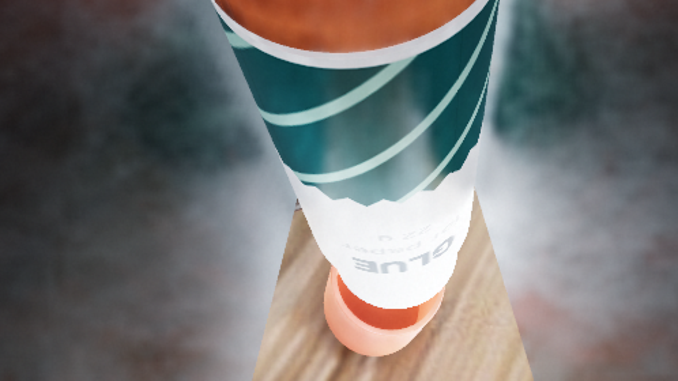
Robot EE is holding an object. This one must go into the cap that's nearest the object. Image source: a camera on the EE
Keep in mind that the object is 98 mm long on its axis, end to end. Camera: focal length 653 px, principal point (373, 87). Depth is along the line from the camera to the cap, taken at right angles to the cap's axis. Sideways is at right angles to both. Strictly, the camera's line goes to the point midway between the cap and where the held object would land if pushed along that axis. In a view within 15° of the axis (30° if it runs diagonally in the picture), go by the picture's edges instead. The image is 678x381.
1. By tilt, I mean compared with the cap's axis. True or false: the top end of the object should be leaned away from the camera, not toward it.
True
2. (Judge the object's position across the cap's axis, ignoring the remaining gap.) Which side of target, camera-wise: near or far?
Near.
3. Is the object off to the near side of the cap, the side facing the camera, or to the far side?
near
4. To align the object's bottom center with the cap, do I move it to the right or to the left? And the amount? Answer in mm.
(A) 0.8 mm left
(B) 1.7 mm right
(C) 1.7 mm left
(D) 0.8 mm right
B
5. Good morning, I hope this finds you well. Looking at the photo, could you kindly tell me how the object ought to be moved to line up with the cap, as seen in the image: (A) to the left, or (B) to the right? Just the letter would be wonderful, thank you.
B
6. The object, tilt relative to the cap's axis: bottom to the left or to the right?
Right
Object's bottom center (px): (395, 245)
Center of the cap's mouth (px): (388, 275)
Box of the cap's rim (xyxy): [336, 225, 439, 330]
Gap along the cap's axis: 28.9 mm
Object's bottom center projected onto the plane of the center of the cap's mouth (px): (373, 288)
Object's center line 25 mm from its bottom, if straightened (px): (422, 192)
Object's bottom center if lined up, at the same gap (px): (413, 230)
